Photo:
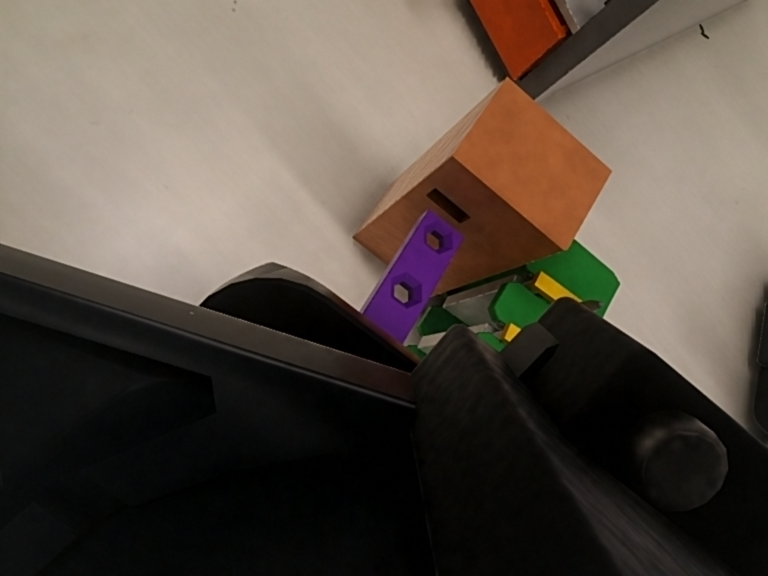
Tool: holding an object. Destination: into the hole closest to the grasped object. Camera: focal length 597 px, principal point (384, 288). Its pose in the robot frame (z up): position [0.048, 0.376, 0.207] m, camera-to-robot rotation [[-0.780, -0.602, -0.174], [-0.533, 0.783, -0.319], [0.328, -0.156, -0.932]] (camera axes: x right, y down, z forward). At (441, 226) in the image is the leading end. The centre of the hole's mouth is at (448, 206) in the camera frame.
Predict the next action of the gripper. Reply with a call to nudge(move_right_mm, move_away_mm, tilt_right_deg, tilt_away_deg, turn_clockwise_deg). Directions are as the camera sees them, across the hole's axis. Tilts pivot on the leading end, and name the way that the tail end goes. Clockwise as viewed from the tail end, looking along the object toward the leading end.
nudge(-1.7, 1.9, -2, 10, 1)

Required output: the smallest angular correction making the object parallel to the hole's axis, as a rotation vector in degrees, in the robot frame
[-10, 0, 0]

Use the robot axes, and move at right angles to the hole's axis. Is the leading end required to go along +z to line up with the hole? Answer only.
no

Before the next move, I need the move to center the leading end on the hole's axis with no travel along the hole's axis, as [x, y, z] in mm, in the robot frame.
[1.2, 0.0, -2.2]

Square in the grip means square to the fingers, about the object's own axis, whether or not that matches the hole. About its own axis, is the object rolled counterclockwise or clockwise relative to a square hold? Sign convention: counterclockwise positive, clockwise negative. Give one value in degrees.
0.5

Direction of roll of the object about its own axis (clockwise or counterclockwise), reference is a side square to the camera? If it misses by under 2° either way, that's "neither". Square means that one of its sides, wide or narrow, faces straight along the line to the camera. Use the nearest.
clockwise

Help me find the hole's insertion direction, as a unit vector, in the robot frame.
[0.00, -1.00, 0.00]
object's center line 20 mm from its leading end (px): (407, 283)
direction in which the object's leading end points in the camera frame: [0.47, -0.75, 0.47]
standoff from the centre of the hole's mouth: 7 mm
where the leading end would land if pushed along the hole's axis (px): (455, 206)
